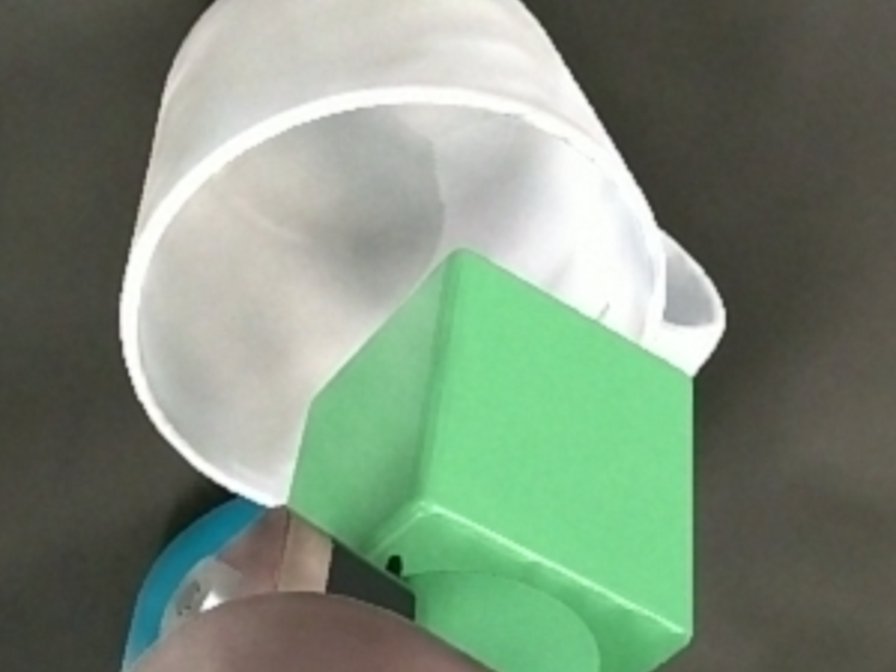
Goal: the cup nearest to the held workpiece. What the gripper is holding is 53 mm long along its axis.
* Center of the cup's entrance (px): [400, 322]
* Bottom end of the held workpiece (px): [498, 387]
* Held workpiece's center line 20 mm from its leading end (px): [481, 529]
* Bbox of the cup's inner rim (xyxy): [139, 100, 649, 509]
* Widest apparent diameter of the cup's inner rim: 515 px
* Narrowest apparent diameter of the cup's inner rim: 404 px
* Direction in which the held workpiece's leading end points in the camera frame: [0.07, -0.66, 0.75]
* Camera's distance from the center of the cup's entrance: 20.1 cm
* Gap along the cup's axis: 0.0136 m
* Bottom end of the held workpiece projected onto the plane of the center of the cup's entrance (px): [480, 314]
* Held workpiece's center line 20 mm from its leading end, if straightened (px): [528, 512]
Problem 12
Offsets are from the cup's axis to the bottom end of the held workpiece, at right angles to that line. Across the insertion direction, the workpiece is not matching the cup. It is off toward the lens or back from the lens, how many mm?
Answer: Back from the lens, 1.3 mm.
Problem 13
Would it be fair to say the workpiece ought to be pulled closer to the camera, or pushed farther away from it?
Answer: pulled
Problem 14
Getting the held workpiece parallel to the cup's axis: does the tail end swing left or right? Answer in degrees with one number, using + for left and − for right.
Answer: -14
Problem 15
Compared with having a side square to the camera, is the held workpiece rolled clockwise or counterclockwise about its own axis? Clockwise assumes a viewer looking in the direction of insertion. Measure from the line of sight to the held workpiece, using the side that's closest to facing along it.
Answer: Clockwise
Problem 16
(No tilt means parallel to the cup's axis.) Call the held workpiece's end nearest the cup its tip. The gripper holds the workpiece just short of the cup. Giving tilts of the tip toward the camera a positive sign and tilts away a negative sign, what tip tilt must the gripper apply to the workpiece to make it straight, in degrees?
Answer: -5°
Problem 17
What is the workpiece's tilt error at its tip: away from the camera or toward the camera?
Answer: The tip is off by 5° toward the camera.
